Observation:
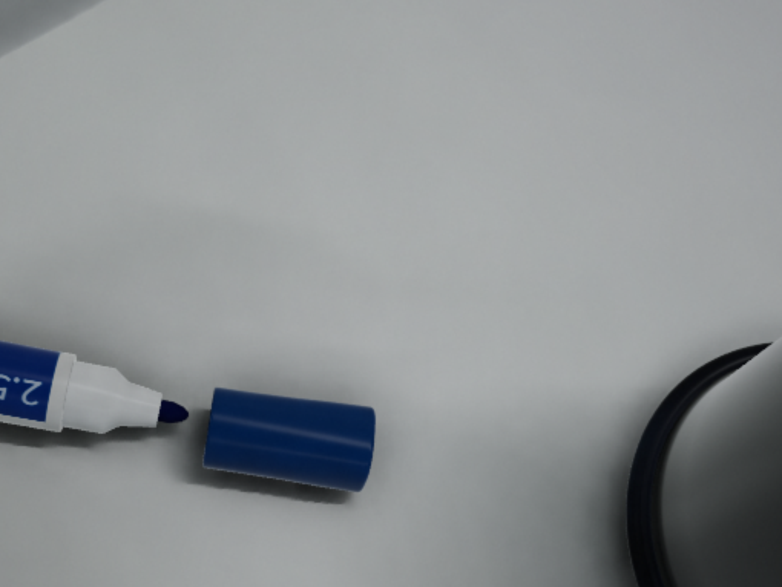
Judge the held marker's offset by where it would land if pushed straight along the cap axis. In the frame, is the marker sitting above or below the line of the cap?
Above

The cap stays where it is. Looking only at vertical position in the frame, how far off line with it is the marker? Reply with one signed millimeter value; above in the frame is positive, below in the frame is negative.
+2 mm

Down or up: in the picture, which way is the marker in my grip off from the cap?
up

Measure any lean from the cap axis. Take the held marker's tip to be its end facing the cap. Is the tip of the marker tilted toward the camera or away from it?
away

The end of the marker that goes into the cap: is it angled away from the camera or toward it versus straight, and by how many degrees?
Away from the camera, 3.6°

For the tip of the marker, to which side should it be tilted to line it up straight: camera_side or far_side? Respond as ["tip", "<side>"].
["tip", "camera_side"]

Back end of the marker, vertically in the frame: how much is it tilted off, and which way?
2.1°, up

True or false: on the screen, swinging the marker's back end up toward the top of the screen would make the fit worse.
True
